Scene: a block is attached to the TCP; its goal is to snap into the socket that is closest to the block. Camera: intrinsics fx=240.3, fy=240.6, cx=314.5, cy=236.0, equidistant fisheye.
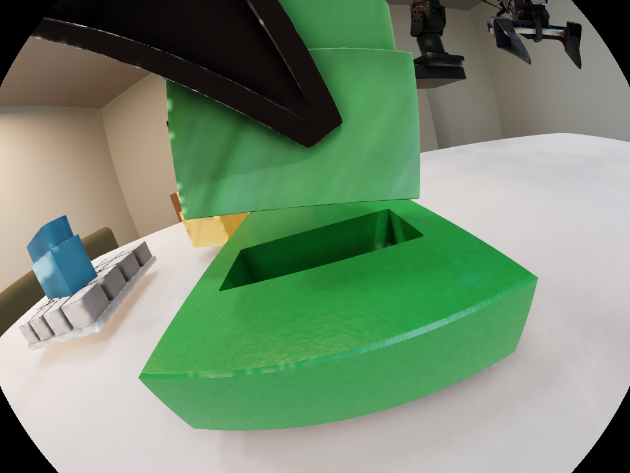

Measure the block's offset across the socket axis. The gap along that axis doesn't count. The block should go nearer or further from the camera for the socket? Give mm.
Further, 3.3 mm.

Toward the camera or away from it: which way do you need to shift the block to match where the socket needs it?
Away

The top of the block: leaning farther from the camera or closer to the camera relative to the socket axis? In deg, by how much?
closer, 1°

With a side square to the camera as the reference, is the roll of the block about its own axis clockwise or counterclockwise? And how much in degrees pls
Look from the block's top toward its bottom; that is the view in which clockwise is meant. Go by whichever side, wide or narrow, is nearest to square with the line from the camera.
clockwise, 2°
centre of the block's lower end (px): (300, 195)
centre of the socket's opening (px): (316, 244)
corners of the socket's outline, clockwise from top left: (241, 249), (388, 208), (424, 235), (218, 291)
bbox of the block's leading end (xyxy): [183, 181, 420, 220]
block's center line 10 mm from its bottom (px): (297, 161)
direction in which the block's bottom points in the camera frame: [0.08, 0.93, 0.36]
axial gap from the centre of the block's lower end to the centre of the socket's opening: 18.0 mm
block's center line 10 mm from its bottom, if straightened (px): (290, 163)
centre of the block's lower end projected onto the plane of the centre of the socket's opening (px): (316, 248)
